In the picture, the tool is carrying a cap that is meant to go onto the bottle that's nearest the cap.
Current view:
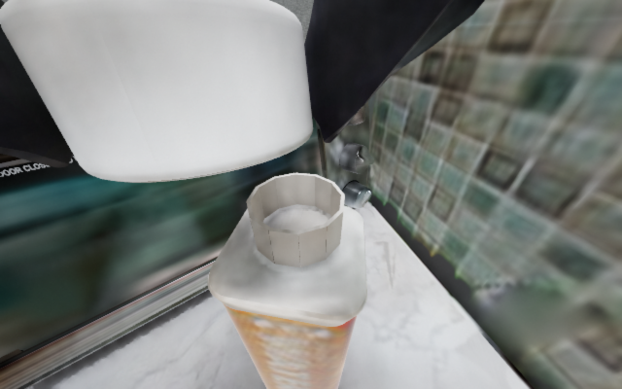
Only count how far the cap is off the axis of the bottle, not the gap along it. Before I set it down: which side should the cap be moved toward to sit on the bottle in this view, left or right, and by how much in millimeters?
Right, 19.0 millimeters
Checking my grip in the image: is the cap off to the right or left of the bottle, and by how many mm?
Left, 19.0 mm
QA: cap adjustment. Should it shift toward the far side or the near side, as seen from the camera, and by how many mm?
Far side, 16.5 mm
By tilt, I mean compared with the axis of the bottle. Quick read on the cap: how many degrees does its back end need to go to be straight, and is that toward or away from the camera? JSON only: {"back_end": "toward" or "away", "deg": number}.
{"back_end": "toward", "deg": 9}
